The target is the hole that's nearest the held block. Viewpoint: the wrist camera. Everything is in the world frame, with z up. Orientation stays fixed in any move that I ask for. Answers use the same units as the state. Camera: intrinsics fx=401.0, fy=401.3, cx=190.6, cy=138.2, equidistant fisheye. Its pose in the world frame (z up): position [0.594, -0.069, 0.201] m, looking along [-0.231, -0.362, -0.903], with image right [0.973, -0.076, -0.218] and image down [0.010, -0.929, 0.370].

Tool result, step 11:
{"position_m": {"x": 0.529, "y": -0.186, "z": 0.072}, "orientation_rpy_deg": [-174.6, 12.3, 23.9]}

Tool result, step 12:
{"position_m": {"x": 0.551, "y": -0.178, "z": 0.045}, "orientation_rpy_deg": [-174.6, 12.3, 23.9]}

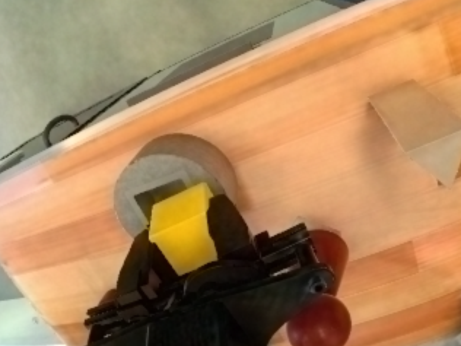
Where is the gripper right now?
{"x": 0.551, "y": -0.178, "z": 0.045}
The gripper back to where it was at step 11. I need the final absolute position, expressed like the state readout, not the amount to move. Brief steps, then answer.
Now at {"x": 0.551, "y": -0.178, "z": 0.045}
Move by {"x": -0.022, "y": -0.008, "z": 0.027}
x: 0.551 - 0.022 = 0.529
y: -0.178 - 0.008 = -0.186
z: 0.045 + 0.027 = 0.072
=> {"x": 0.529, "y": -0.186, "z": 0.072}
